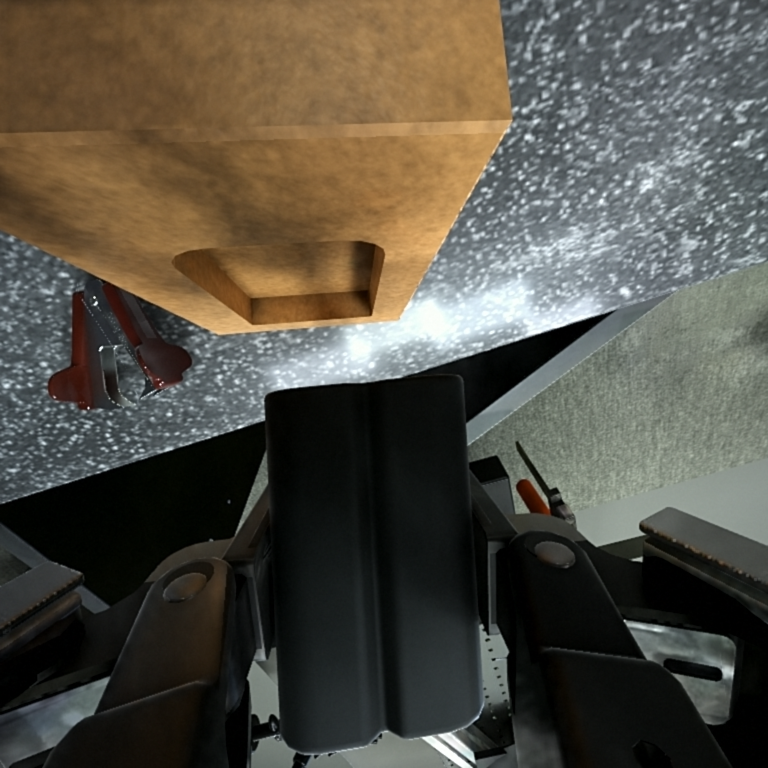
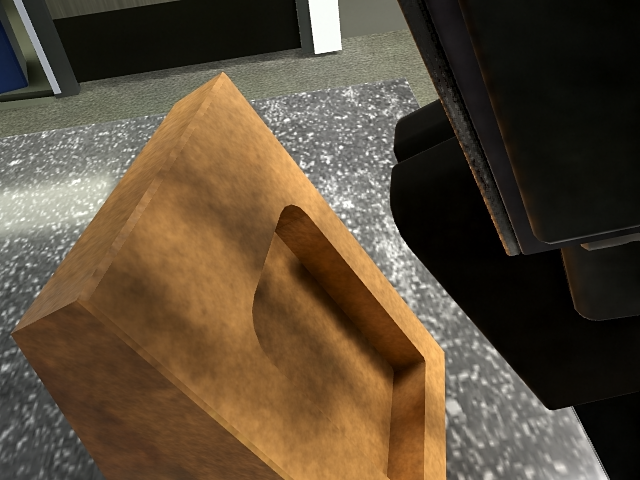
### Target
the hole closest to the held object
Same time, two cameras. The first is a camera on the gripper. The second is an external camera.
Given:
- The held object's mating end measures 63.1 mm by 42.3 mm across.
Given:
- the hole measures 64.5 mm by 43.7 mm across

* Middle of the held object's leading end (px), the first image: [363, 392]
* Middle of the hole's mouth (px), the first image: [299, 295]
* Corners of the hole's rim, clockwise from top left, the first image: [151, 251], [389, 237], [371, 316], [252, 325]
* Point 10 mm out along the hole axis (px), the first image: [303, 330]
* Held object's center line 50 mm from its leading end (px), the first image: [381, 579]
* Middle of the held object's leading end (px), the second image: [468, 259]
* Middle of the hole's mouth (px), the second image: [354, 349]
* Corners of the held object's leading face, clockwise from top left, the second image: [393, 109], [524, 281], [546, 414], [382, 223]
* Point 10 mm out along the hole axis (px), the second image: [393, 336]
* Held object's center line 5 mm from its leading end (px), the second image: [489, 250]
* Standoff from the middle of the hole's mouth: 29 mm
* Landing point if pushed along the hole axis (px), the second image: [360, 300]
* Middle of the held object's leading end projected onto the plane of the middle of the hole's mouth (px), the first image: [354, 291]
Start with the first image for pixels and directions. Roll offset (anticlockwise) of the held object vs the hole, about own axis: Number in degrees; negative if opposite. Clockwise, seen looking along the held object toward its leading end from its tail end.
+1
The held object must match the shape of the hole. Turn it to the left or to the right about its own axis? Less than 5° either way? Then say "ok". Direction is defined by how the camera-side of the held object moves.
ok
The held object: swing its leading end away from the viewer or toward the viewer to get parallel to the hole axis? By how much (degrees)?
Toward, 4°
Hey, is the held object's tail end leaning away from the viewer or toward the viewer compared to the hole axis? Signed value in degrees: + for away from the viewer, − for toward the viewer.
-4
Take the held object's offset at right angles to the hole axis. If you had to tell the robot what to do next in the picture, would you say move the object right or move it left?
I'd say move it left.
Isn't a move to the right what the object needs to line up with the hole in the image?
No
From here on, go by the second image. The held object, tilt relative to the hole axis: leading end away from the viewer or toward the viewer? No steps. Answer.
Away
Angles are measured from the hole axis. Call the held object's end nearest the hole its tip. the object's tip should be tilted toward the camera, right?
yes
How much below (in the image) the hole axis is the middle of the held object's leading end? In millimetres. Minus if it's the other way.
-10
